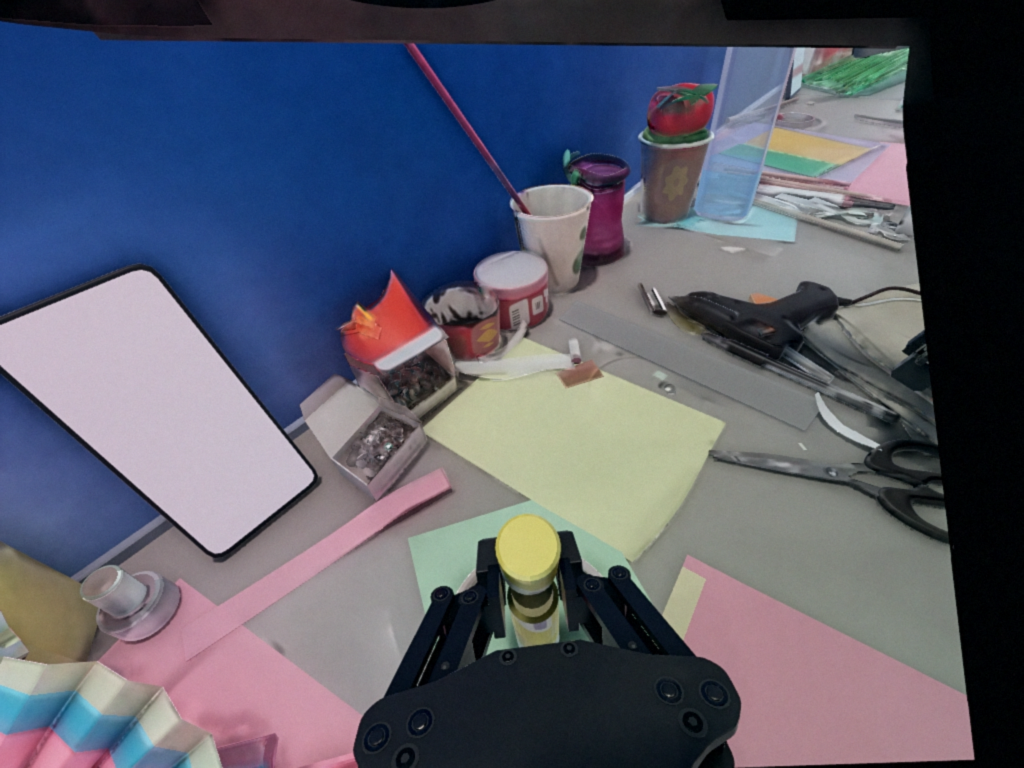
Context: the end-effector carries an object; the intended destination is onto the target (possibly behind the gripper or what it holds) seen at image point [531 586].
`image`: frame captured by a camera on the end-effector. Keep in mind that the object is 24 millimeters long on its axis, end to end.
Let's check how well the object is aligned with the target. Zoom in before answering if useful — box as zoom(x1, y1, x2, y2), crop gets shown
zoom(480, 490, 630, 640)
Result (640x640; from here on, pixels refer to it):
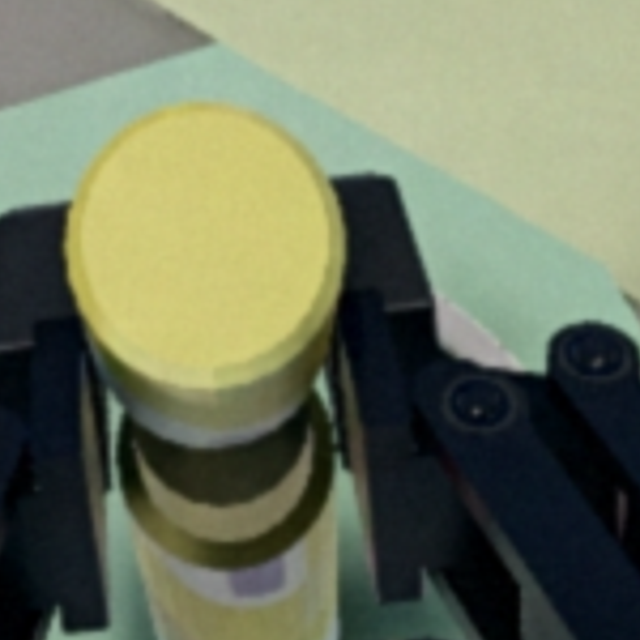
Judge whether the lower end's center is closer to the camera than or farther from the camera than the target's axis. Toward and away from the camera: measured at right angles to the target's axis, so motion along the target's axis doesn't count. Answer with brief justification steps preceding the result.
Lower end at (208, 313), target at (220, 409)
Gap along the axis ≈ 15.7 mm
Pushed straight on, it lands at (217, 384)
Its miss has a component of 25.4 px farther from the camera
Scale that way ≈ 11.46 px/mm
Offset = 25.4 / 11.46 = 2.2 mm
Final answer: Farther
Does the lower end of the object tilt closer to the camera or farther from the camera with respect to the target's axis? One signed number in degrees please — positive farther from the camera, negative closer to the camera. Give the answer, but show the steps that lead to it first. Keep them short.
If it were straight, the object would be seen about 23° from end-on
It's seen about 13° from end-on
Its rear end leans 23 - 13 = 10° closer to the camera, so its lower end points farther from the camera
Final answer: 10
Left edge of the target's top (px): (129, 421)
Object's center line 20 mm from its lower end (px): (205, 249)
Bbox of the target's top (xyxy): [131, 320, 309, 505]
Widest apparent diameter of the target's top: 188 px
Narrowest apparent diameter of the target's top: 178 px
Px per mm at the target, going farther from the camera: 11.6
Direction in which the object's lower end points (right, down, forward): [0.05, 0.58, 0.81]
